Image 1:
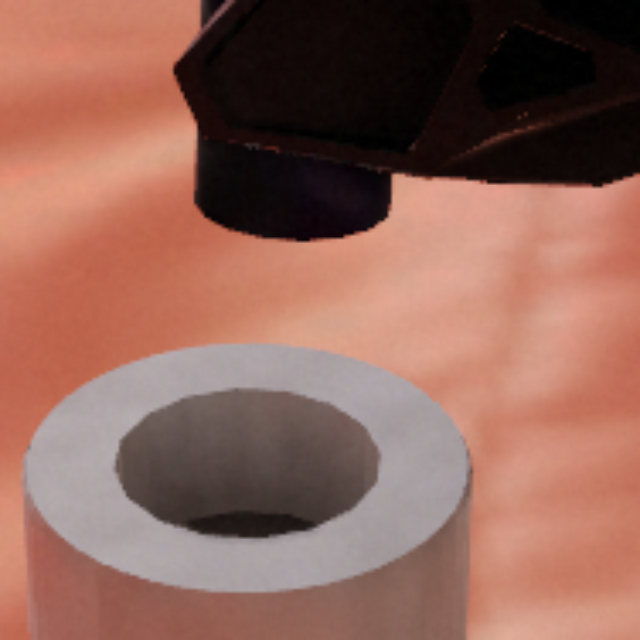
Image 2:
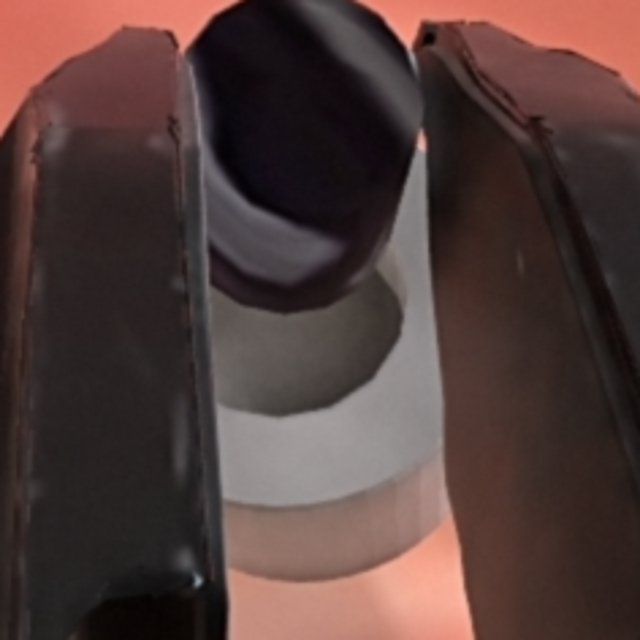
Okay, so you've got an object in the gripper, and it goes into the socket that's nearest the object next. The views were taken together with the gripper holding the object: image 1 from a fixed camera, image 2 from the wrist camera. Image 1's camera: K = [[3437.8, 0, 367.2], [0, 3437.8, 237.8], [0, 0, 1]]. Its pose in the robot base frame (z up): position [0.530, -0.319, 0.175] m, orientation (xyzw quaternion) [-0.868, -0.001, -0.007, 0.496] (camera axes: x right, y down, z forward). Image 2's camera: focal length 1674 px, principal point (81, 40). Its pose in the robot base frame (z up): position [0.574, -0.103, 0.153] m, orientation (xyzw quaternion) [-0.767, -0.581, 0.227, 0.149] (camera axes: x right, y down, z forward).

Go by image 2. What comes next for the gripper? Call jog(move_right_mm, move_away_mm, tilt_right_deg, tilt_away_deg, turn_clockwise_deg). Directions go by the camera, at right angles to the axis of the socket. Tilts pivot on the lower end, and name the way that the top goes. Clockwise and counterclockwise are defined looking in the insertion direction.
jog(-1.5, 3.3, -7, 1, 0)
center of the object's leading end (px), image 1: (293, 202)
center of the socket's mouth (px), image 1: (247, 460)
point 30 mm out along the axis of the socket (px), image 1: (245, 121)
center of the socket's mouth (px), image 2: (277, 291)
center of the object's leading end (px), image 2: (283, 211)
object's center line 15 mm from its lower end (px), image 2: (297, 110)
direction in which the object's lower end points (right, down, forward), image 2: [0.05, 0.49, 0.87]
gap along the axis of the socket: 2.25 cm
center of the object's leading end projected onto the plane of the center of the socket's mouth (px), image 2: (303, 326)
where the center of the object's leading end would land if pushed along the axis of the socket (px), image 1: (292, 452)
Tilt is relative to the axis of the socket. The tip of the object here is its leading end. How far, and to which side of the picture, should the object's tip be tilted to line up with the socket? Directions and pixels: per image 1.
2° to the right
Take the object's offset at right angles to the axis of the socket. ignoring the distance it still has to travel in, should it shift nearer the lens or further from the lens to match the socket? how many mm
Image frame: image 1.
nearer the lens, 1.1 mm
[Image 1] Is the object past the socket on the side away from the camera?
Yes
